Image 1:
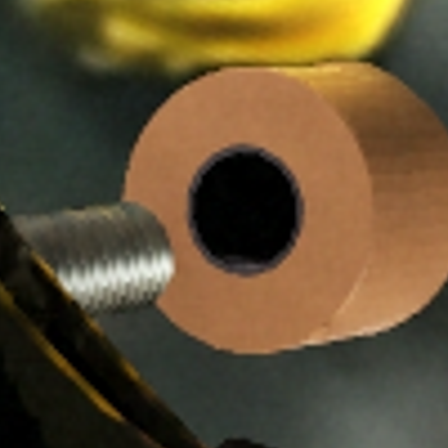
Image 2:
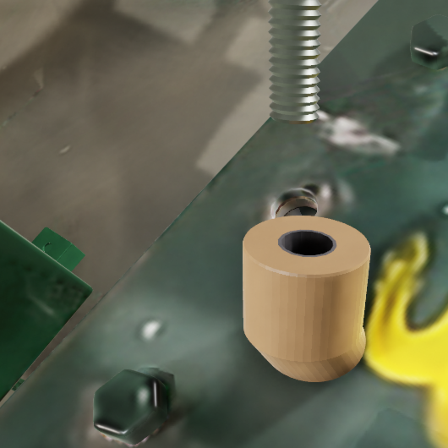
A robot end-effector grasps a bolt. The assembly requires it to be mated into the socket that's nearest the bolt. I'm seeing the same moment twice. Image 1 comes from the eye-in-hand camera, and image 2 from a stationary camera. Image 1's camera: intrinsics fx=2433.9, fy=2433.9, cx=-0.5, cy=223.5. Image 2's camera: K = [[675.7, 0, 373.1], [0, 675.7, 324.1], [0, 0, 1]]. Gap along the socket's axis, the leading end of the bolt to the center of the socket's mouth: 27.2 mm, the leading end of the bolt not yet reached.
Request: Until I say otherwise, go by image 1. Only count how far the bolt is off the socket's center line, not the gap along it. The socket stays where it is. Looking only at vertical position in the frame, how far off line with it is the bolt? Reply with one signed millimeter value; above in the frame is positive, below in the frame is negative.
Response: -3.1 mm
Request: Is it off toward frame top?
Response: No
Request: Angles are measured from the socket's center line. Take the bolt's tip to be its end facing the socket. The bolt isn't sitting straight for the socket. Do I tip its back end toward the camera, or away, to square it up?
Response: Toward
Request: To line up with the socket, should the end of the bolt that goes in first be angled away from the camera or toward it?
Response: away
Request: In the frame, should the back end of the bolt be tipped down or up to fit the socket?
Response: up
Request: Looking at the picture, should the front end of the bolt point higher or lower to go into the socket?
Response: lower
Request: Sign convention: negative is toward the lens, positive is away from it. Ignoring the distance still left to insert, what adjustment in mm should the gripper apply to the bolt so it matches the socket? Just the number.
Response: 3.4
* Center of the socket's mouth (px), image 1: (243, 210)
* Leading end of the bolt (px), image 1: (132, 255)
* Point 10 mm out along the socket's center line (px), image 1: (192, 214)
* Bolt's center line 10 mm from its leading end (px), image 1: (62, 267)
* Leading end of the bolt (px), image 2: (294, 119)
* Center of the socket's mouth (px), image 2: (307, 242)
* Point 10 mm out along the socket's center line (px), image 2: (309, 199)
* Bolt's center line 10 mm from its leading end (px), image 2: (294, 62)
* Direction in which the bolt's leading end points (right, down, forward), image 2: [-0.06, 0.87, 0.48]
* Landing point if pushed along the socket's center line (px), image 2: (290, 248)
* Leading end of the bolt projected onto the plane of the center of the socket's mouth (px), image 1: (278, 240)
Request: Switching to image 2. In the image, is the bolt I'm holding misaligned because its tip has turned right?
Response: Yes
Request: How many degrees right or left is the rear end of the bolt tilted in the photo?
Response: 1.8° left.
